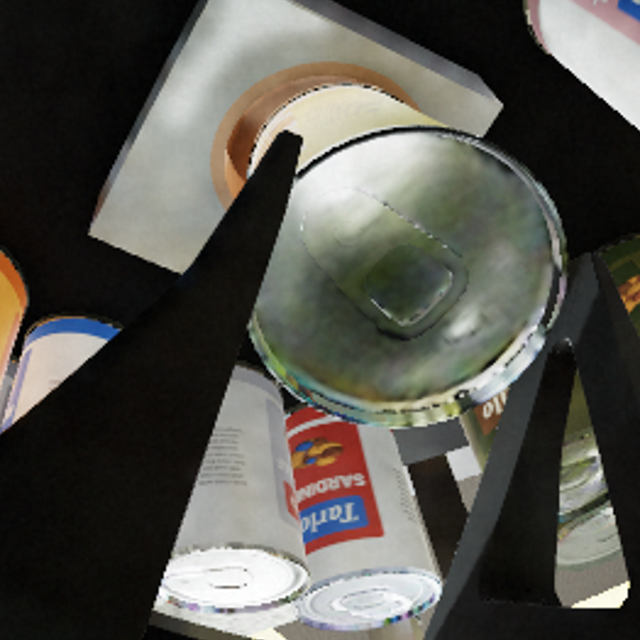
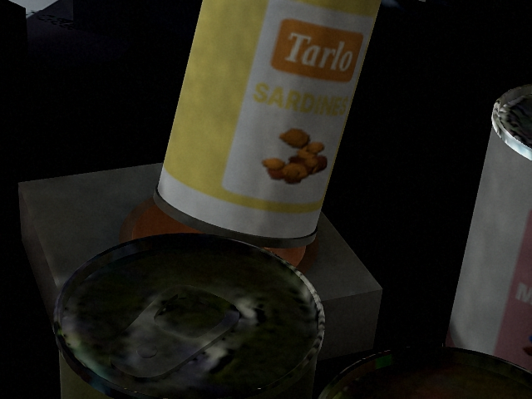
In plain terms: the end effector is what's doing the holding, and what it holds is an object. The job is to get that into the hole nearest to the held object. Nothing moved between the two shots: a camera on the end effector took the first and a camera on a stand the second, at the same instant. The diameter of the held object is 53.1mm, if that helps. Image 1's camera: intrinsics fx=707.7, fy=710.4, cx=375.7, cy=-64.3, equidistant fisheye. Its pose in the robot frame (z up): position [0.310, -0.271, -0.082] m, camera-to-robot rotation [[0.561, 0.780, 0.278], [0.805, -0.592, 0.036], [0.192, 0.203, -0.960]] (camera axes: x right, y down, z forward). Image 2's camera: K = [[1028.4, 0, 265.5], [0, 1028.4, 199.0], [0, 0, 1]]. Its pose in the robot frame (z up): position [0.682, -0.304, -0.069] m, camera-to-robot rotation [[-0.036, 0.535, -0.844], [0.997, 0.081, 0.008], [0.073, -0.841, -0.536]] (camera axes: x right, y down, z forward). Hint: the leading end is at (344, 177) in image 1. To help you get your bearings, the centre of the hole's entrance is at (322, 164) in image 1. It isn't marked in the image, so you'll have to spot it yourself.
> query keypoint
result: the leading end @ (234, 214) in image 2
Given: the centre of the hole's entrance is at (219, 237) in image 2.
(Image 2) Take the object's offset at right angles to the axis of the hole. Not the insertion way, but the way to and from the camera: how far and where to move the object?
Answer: 2 mm farther from the camera
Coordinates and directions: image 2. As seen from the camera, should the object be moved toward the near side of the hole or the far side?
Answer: far
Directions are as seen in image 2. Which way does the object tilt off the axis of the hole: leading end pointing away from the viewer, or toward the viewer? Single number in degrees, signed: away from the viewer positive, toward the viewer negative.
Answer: -16
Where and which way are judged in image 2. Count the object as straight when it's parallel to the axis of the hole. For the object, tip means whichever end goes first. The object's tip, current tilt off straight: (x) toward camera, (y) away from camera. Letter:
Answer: x
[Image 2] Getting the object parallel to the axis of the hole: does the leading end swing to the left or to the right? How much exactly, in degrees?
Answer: right, 11°
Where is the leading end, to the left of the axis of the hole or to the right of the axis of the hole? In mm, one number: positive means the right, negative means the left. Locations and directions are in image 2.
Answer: 5
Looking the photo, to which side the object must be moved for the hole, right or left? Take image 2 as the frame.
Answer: Left
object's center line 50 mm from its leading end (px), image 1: (373, 226)
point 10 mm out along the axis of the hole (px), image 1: (327, 182)
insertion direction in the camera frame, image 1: [-0.19, -0.20, 0.96]
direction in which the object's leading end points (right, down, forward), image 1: [-0.17, 0.13, 0.98]
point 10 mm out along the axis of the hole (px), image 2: (220, 211)
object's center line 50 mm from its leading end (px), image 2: (274, 63)
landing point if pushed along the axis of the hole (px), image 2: (233, 240)
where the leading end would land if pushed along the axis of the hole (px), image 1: (338, 159)
